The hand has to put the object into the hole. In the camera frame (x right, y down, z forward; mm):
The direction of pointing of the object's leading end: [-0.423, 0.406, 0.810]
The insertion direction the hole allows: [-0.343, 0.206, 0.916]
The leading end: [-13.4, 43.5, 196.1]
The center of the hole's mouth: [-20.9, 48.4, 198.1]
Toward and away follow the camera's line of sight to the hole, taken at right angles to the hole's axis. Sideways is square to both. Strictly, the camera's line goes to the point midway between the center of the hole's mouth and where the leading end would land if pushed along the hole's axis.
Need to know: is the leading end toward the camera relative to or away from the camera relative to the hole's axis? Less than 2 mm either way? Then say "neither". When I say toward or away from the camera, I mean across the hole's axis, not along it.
Away

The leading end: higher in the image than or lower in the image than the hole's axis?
Higher

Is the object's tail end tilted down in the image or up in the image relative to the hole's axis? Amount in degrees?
13° up

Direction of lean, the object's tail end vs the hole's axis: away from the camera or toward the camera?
Away
